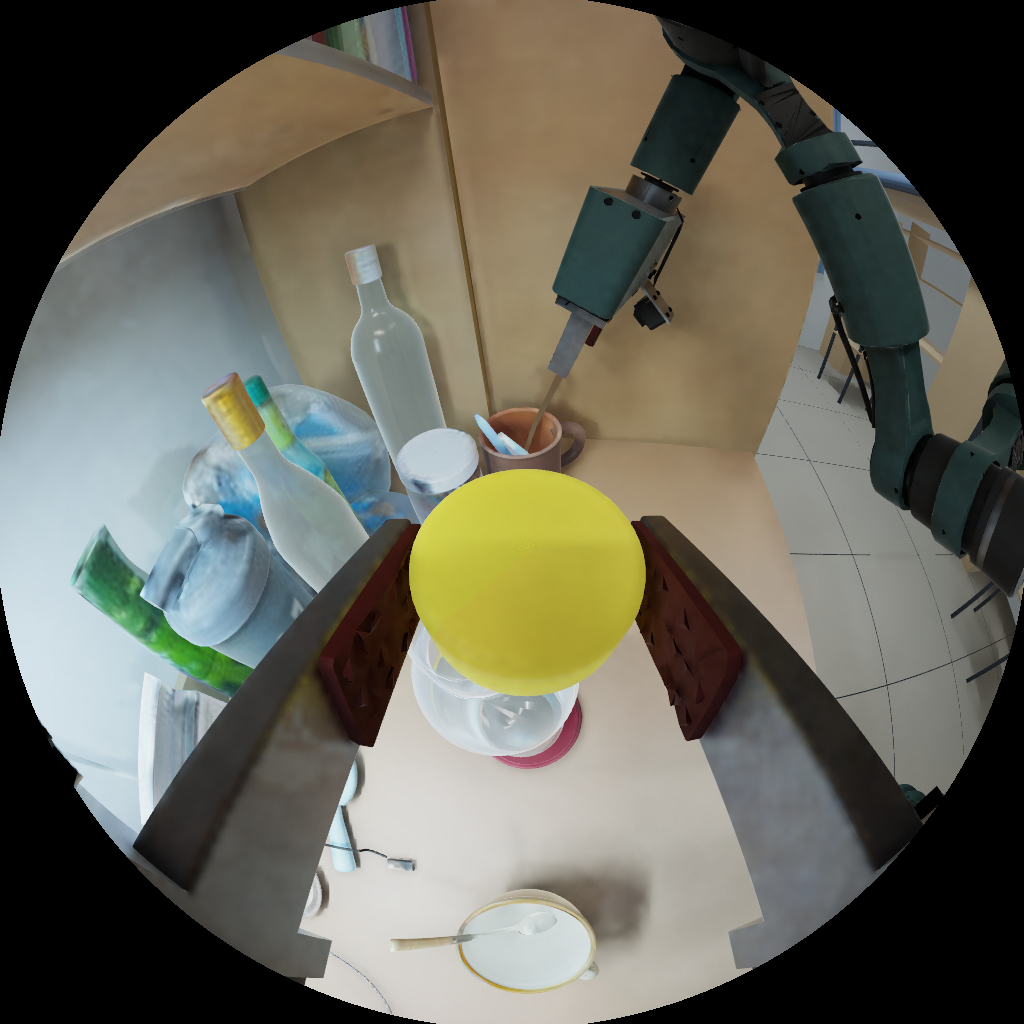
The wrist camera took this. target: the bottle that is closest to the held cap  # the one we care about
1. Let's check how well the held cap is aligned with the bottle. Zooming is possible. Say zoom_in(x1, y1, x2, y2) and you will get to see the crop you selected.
zoom_in(290, 500, 690, 900)
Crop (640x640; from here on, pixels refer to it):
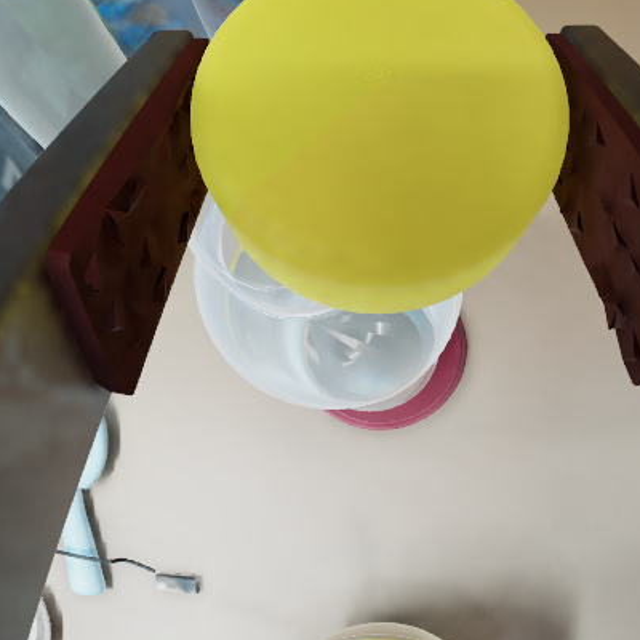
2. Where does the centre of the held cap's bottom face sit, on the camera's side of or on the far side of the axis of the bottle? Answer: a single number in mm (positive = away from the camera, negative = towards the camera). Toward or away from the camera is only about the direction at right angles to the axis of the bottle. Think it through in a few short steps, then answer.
Bottom at (377, 153), bottle at (281, 195)
Gap along the axis ≈ 26.9 mm
Pushed straight on, it lands at (387, 223)
Its miss has a component of 62.2 px towards the camera
Scale that way ≈ 5.42 px/mm
Offset = 62.2 / 5.42 = 11.5 mm
=> -11.5
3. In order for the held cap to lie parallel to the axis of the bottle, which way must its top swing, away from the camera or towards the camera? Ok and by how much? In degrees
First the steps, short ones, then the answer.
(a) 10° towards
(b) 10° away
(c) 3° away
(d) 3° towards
Bottom at (377, 153)
10 mm back along its center line: (379, 115)
If it were straight, that would be at (372, 113)
The difference has a component of 4.3 px towards the camera
At about 7.95 px/mm, that's 4.3 / 7.95 = 0.5 mm
Its top leans asin(0.5 / 10) = 3° that way, so its bottom points away from the camera
=> c
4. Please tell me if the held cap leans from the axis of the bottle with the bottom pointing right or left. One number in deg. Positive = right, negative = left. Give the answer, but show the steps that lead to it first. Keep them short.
Bottom at (377, 153)
10 mm back along its center line: (379, 115)
If it were straight, that would be at (372, 113)
The difference has a component of 6.0 px right
At about 9.07 px/mm, that's 6.0 / 9.07 = 0.7 mm
Its top leans asin(0.7 / 10) = 4° that way, so its bottom points left
=> -4
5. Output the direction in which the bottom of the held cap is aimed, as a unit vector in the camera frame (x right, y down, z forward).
[0.01, 0.62, 0.79]
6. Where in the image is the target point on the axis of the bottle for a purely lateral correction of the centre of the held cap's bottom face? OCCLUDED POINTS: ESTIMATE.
(240, 120)
